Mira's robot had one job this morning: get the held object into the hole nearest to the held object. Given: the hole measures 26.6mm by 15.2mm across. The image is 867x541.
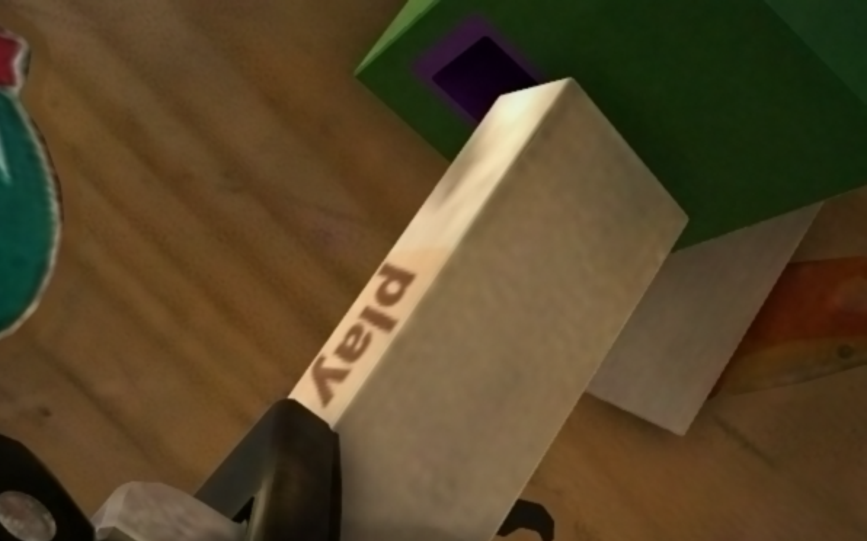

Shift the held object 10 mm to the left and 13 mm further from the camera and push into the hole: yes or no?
No. Tilt the held object's rear end 5 deg nearer to the camera, pivoting on its leading end. Roll it 11 deg anticlockwise, as seen from its rear end. Then make that move, and slide it straight in.
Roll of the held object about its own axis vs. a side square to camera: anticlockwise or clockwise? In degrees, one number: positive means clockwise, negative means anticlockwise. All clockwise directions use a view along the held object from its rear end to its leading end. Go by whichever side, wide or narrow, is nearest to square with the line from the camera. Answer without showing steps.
31
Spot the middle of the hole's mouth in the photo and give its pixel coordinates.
(526, 121)
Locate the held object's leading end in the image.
(595, 155)
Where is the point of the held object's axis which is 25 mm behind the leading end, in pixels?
(492, 310)
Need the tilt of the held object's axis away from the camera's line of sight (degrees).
58
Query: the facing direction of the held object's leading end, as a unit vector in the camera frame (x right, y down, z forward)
[0.56, -0.79, 0.27]
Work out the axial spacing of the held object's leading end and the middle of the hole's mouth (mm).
9
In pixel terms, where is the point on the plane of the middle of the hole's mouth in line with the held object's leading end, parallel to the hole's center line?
(625, 106)
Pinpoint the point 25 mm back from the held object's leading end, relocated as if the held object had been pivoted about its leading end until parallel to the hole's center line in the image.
(501, 306)
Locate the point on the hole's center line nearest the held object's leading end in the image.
(496, 166)
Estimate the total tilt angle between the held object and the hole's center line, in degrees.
5
